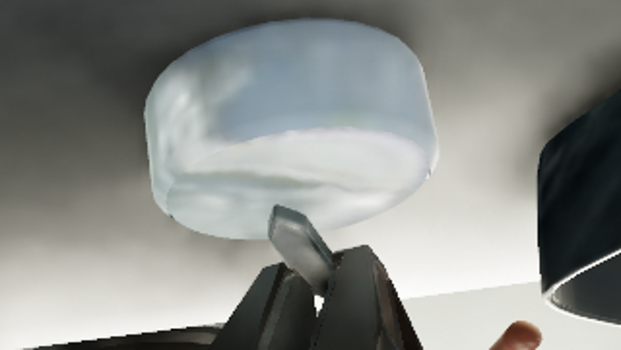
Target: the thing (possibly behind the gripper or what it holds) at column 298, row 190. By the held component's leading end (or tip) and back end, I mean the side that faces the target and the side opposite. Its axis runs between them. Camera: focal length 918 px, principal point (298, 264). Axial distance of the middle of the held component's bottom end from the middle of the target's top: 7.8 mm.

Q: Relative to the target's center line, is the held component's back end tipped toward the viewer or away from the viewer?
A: toward
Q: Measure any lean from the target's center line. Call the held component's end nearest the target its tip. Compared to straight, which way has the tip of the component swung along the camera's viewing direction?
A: Away from the camera
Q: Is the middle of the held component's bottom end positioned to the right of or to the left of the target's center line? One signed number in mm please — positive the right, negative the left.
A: -0.4
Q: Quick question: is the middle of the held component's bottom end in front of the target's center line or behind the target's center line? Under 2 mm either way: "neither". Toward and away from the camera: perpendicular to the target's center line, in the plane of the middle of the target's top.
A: neither
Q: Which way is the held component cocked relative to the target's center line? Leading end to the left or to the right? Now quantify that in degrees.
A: 8° right
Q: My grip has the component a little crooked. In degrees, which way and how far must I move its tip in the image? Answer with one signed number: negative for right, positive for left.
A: 8°
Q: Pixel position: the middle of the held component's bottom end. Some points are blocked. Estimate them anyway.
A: (304, 247)
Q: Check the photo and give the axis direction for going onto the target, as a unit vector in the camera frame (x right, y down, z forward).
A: [-0.14, -0.94, 0.32]
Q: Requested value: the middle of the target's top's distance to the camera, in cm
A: 11.7 cm
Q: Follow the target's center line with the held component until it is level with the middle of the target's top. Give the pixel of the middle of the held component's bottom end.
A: (295, 189)
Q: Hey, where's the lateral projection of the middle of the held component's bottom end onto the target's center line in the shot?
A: (307, 248)
